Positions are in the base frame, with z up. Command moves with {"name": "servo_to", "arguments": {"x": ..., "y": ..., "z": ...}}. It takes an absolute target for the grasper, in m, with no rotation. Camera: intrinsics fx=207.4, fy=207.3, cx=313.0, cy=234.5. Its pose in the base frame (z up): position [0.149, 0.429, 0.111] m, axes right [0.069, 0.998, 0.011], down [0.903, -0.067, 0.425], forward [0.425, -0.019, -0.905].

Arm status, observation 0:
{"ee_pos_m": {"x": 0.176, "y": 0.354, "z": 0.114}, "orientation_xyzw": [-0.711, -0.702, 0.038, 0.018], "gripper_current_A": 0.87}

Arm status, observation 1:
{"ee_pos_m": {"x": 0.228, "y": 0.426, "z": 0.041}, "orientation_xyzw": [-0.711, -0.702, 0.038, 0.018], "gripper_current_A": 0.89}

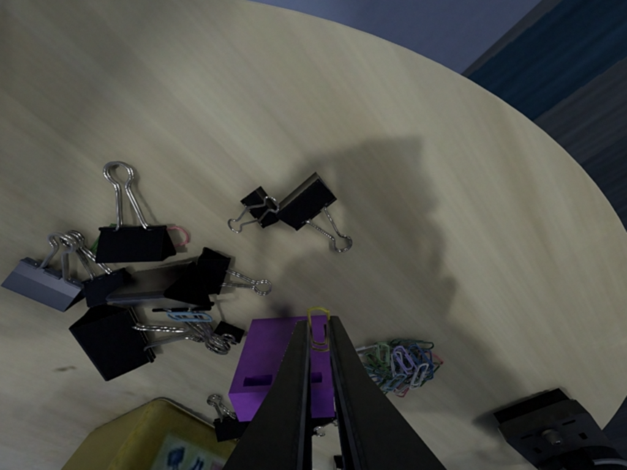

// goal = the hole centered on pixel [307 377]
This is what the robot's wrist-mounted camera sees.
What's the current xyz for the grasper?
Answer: {"x": 0.228, "y": 0.426, "z": 0.041}
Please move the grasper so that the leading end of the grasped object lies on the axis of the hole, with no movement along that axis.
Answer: {"name": "servo_to", "arguments": {"x": 0.228, "y": 0.418, "z": 0.047}}
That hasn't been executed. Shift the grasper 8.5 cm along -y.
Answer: {"name": "servo_to", "arguments": {"x": 0.228, "y": 0.341, "z": 0.041}}
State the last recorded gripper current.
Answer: 0.89 A
